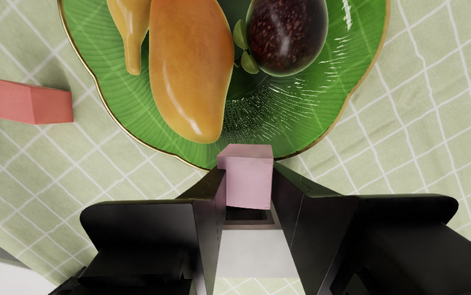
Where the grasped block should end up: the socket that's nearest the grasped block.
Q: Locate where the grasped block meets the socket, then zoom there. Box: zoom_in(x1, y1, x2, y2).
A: zoom_in(190, 130, 350, 290)
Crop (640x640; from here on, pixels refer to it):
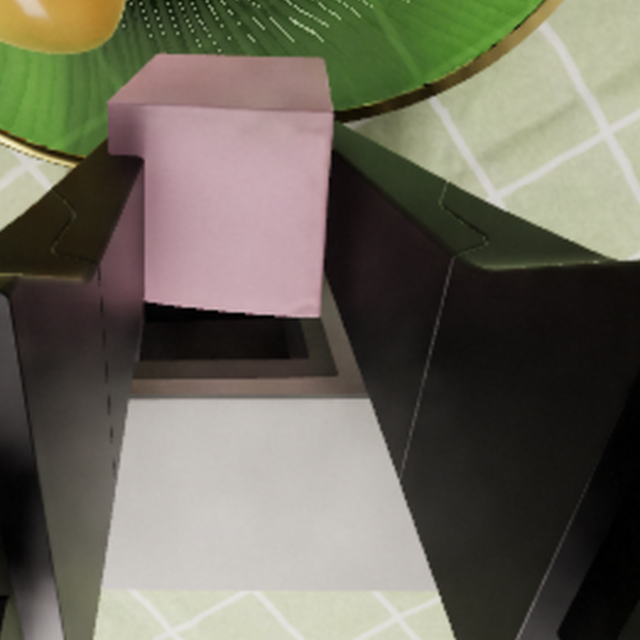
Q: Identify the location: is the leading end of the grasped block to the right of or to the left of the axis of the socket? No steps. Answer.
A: Right
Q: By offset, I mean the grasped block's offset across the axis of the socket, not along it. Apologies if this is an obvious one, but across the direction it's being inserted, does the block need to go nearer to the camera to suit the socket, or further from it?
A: further
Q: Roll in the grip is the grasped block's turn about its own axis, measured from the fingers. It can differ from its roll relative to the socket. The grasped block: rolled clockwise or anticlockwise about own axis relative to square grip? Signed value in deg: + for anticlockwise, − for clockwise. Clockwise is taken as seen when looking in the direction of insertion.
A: -14
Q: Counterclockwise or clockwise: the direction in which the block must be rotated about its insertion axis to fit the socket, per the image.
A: counterclockwise
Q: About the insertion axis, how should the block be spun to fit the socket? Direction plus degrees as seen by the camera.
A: CCW 11°
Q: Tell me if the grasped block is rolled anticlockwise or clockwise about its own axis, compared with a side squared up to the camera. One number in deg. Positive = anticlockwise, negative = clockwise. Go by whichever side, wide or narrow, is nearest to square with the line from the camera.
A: -8
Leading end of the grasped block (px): (227, 252)
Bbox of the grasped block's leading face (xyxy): [112, 202, 320, 325]
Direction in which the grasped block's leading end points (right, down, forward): [0.02, 0.97, 0.24]
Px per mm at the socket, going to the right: 4.7
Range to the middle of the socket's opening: 13.2 cm
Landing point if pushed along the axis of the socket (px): (228, 337)
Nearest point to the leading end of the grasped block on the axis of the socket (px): (212, 221)
